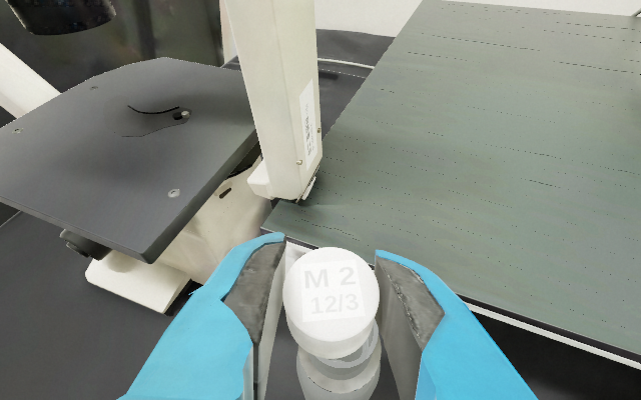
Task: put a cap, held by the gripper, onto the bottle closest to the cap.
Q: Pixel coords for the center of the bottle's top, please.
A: (340, 327)

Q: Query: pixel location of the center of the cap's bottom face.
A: (330, 310)

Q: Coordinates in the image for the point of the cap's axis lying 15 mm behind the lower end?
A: (330, 299)

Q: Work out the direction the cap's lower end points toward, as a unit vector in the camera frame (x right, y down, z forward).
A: [0.01, 0.62, 0.78]

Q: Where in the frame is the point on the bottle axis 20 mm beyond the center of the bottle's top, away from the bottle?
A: (342, 310)

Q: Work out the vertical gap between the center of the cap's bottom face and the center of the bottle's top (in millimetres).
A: 4

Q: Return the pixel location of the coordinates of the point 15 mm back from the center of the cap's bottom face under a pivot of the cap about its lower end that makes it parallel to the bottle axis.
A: (330, 297)

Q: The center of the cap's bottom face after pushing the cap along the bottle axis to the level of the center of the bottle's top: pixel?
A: (330, 314)

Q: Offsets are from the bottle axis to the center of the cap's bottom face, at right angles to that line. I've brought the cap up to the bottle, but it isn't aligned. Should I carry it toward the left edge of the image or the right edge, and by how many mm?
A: The right edge, 6 mm

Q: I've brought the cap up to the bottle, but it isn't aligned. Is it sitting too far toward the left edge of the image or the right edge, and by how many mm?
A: The left edge, 6 mm

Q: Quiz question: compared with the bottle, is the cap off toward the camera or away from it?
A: Away from it

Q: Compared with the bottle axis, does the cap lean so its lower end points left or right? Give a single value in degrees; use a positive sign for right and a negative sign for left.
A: -1

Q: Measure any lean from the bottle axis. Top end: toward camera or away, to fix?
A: away

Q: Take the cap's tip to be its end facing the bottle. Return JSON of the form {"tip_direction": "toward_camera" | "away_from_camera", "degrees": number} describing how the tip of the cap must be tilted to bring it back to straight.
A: {"tip_direction": "toward_camera", "degrees": 3}
